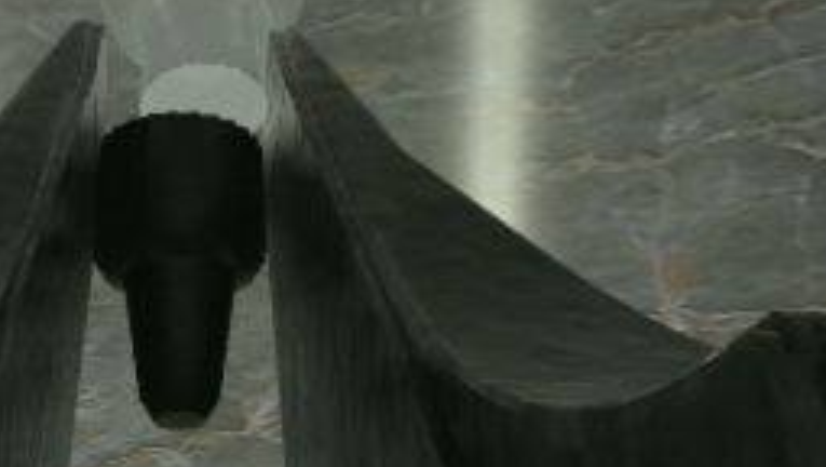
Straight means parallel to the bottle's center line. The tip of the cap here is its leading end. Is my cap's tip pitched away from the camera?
No.

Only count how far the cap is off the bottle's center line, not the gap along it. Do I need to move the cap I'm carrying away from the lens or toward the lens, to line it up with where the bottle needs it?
I need to move it toward the lens.

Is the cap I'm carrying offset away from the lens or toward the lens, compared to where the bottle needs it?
It's offset away from the lens.

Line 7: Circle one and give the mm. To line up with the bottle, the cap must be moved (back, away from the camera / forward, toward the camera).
Forward, toward the camera, 3 mm

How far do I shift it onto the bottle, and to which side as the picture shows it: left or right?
2 mm to the right
